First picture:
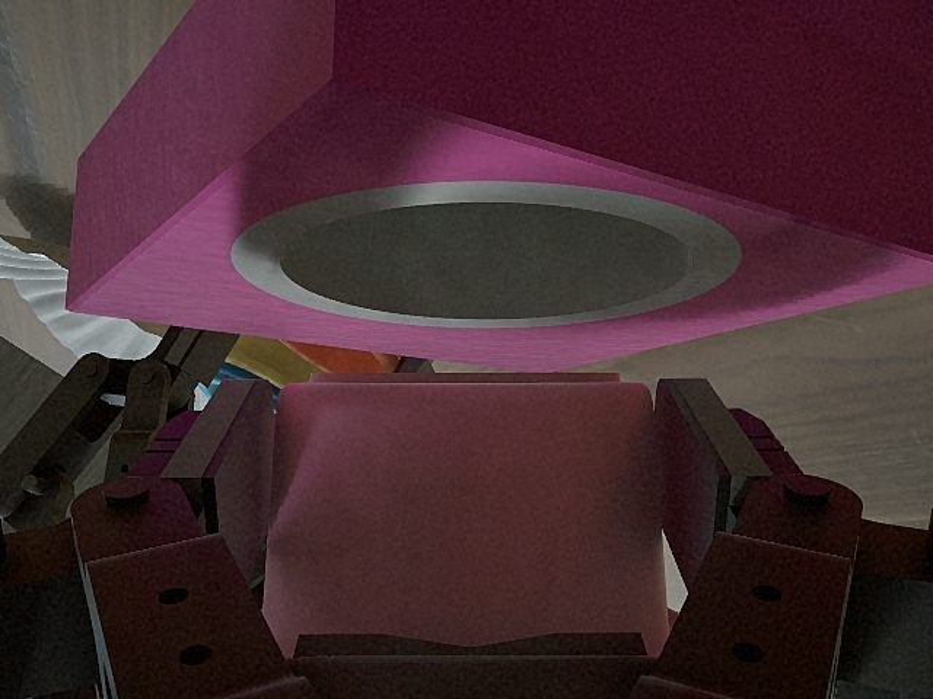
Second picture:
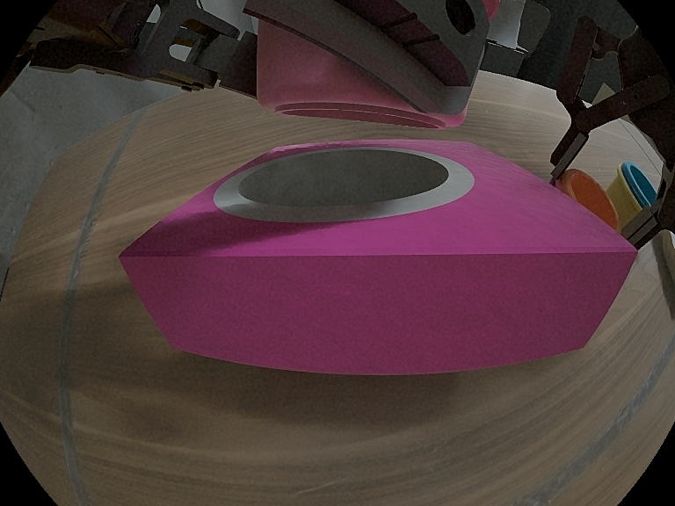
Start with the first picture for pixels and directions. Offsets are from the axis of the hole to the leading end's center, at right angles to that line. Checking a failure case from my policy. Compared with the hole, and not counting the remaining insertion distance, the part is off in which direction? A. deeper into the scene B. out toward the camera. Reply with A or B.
A
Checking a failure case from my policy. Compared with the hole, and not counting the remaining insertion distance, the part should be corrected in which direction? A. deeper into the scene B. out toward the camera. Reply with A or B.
B
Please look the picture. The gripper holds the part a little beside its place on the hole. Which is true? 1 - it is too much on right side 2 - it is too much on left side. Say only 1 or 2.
2
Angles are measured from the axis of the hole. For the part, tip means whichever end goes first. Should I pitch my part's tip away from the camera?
Yes.
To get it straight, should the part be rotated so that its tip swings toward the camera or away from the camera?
Away from the camera
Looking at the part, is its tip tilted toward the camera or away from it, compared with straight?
toward
